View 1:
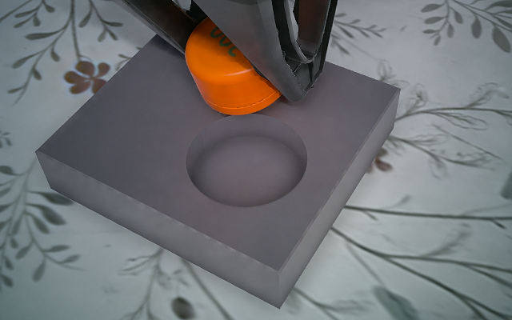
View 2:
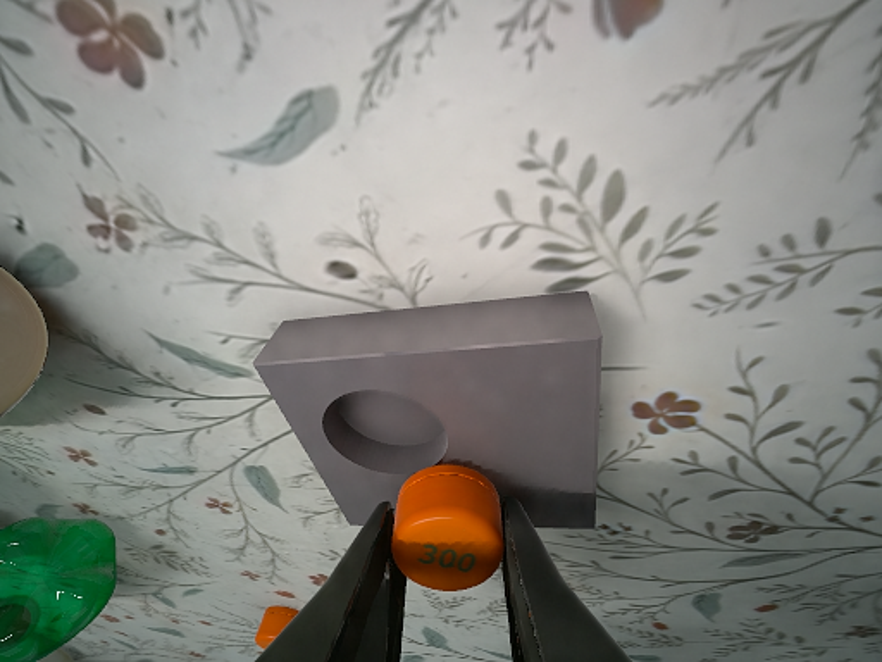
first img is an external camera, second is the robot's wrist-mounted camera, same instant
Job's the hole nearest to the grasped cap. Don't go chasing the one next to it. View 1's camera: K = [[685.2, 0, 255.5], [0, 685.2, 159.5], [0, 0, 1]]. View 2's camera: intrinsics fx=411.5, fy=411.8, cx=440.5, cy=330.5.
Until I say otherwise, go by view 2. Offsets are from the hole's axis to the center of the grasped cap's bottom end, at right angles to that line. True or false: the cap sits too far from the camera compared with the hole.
True
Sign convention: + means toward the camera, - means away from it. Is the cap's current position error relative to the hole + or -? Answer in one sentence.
The error is -.
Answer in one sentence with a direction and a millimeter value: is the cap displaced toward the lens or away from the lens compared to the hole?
It is displaced 18 mm away from the lens.
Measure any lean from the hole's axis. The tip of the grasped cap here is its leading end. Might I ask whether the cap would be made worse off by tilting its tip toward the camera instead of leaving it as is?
No
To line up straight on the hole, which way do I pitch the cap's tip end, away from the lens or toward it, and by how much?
Toward the lens, 14°
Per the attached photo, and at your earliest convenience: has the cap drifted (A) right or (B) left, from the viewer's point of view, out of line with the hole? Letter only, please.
A
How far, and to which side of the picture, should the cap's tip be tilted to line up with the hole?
3° to the right
